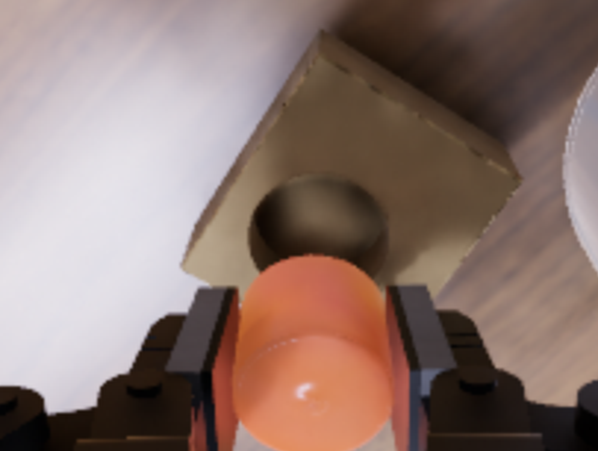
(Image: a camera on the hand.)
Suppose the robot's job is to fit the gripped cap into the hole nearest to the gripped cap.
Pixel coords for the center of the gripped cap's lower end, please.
[313, 319]
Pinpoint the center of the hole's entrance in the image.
[318, 240]
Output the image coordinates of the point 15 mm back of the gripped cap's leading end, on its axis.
[313, 365]
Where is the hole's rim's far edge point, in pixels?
[316, 301]
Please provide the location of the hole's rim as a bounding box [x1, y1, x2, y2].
[247, 174, 389, 302]
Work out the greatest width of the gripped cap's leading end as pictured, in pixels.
147
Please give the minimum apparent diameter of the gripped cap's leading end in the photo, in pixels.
124
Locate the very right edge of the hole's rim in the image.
[389, 242]
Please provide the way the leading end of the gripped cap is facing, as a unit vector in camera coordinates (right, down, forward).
[-0.06, -0.35, 0.93]
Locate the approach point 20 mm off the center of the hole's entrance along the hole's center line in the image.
[317, 287]
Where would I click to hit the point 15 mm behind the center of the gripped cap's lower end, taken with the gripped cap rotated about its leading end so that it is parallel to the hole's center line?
[312, 363]
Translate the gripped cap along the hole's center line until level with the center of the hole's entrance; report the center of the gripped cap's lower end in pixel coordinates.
[314, 275]
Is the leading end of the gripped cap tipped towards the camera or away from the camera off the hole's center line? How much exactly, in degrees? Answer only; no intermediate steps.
1° towards
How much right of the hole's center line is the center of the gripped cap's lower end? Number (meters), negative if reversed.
-0.0005
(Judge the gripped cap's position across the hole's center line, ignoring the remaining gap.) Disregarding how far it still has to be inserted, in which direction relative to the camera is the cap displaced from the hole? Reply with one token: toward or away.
away
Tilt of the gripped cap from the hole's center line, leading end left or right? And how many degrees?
1° left
